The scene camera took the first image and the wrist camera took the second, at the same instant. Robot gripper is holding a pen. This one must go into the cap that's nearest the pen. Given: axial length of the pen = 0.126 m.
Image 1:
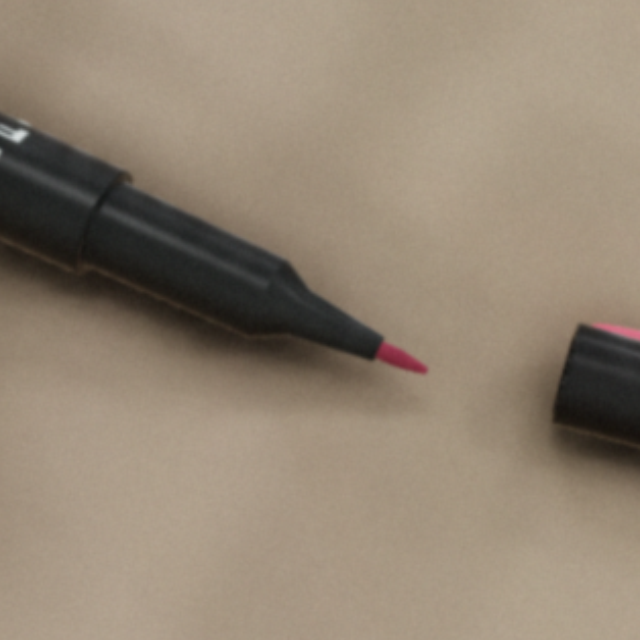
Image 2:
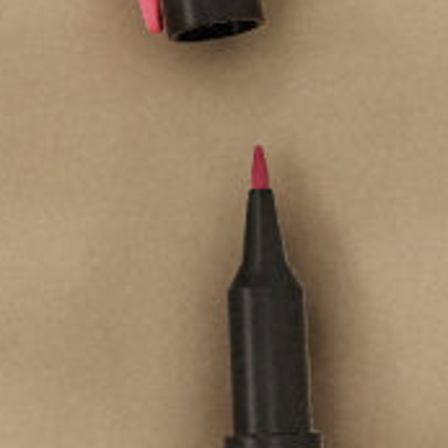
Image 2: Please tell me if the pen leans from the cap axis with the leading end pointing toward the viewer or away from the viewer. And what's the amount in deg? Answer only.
6 degrees away

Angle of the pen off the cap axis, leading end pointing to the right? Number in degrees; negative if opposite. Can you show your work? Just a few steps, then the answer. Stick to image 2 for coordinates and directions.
Leading end at (258, 144)
30 mm back along its center line: (271, 423)
If it were straight, that would be at (308, 417)
The difference has a component of 36.6 px to the left
At about 9.34 px/mm, that's 36.6 / 9.34 = 3.9 mm
Its rear end leans asin(3.9 / 30) = 7° that way, so its leading end points to the right
=> 7

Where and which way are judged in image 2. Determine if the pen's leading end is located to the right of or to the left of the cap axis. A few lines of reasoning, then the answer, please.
Leading end at (258, 144), cap at (216, 31)
Gap along the axis ≈ 12.5 mm
Pushed straight in, it lands at (237, 32)
Its miss has a component of 20.4 px to the right
Scale that way ≈ 9.48 px/mm
Offset = 20.4 / 9.48 = 2.2 mm
=> right

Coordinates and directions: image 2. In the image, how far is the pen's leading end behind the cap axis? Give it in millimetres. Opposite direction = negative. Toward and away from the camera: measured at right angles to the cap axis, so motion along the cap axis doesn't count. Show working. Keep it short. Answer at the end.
Image 2: leading end at (258, 144), cap at (216, 31)
Image 1: leading end at (427, 371), cap at (564, 372)
Let g be the gap along the axis, d the offset away from image 2's camera, and s the offset to the right in image 2
s ≈ 2.1 mm
In image 2 it looks 12.9 mm out along the axis: 0.98 g + 0.19 d = 12.9
In image 1 it looks 3.6 mm across the axis (down is positive): 0.57 d + 0.82 s = 3.6
Solving: g = 12.5 mm, d = 3.3 mm
=> 3.3

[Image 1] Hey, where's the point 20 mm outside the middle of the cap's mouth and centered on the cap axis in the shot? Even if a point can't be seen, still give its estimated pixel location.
(358, 314)

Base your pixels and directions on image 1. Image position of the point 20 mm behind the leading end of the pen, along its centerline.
(225, 278)

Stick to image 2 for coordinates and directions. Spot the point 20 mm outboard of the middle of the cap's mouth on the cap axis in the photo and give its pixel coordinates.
(250, 214)

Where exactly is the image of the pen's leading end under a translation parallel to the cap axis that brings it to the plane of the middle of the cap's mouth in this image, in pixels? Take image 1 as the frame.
(554, 406)
